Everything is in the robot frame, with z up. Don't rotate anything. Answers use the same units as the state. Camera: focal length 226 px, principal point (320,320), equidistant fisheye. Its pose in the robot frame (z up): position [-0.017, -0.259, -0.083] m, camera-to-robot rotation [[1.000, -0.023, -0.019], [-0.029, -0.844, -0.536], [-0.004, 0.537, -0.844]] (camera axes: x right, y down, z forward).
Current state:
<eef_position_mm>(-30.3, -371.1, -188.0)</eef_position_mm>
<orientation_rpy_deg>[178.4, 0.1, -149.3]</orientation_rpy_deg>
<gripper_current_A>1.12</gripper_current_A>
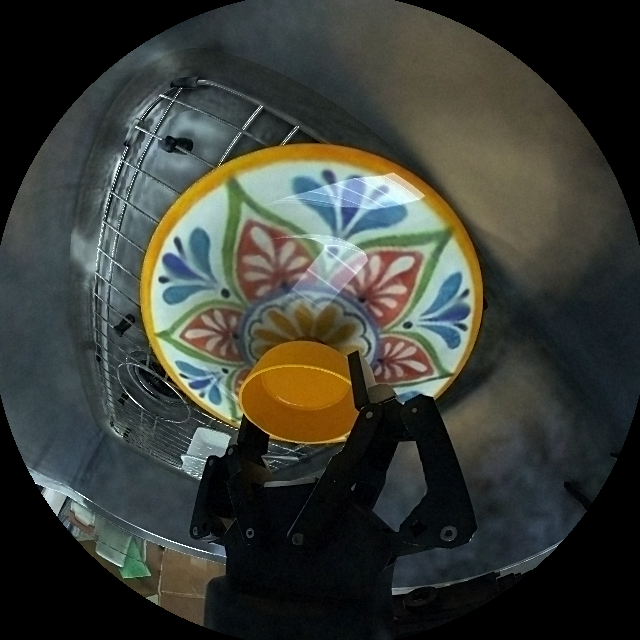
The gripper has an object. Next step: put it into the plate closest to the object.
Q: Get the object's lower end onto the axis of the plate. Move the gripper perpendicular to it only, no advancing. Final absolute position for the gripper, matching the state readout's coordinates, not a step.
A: (-30.5, -371.4, -188.0)

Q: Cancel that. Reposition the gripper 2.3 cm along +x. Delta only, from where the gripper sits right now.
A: (23.0, 0.0, 0.0)
